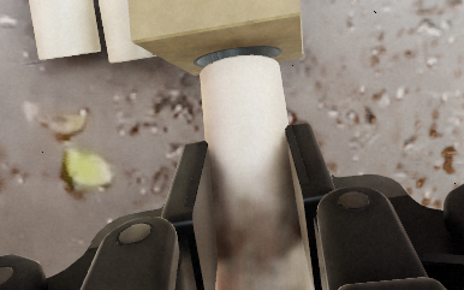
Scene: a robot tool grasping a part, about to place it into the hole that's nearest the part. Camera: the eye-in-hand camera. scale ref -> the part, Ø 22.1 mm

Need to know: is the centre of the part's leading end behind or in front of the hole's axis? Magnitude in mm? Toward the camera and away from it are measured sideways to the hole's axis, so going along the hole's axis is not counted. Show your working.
Leading end at (239, 69), hole at (238, 57)
Gap along the axis ≈ 6.3 mm
Pushed straight in, it lands at (236, 47)
Its miss has a component of 9.9 px toward the viewer
Scale that way ≈ 0.73 px/mm
Offset = 9.9 / 0.73 = 13.6 mm
Answer: in front, 13.6 mm

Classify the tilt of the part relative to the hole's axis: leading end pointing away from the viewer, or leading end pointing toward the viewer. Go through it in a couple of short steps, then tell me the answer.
If it were straight, the part would be seen about 80° from end-on
It's seen about 70° from end-on
Its tail end leans 80 - 70 = 10° toward the viewer, so its leading end points away from the viewer
Answer: away
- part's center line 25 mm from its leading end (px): (250, 161)
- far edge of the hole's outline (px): (239, 65)
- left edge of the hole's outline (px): (197, 63)
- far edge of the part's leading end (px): (241, 81)
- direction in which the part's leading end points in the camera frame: [-0.14, -0.92, 0.37]
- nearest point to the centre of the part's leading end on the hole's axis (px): (240, 77)
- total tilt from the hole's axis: 9°
